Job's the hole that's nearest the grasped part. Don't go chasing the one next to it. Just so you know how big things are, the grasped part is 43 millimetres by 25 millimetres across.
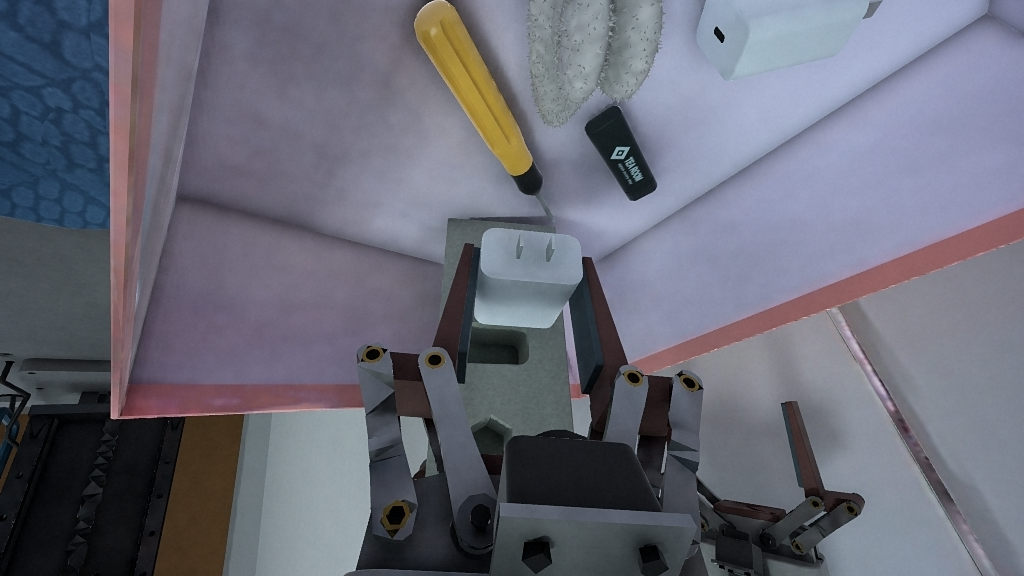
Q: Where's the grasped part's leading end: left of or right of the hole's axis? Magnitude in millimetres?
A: 6 mm right
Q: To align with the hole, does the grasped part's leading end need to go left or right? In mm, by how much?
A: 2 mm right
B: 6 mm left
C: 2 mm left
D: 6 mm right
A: B
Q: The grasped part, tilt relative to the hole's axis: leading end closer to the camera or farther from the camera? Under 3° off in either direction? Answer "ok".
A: ok
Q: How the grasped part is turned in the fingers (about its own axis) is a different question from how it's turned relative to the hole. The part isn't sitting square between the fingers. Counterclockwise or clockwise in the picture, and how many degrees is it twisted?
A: Counterclockwise, 2°
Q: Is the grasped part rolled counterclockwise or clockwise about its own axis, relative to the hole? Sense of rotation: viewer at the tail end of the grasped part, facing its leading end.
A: Clockwise
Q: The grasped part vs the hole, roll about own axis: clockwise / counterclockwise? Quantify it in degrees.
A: 2° clockwise
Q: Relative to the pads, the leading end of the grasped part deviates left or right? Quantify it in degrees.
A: 2° left
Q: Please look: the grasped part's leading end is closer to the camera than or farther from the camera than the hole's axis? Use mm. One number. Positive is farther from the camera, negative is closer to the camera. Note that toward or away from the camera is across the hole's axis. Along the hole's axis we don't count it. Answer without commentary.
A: 12
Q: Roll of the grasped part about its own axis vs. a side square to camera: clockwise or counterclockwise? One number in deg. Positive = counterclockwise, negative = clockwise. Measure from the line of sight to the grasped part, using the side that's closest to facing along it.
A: 17
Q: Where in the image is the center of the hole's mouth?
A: [492, 342]
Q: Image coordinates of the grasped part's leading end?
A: [514, 305]
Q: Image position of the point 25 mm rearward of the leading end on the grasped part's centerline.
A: [522, 283]
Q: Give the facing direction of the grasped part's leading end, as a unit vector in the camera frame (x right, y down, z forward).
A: [-0.14, 0.46, 0.88]
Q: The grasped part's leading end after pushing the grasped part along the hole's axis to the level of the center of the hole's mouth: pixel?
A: [507, 327]
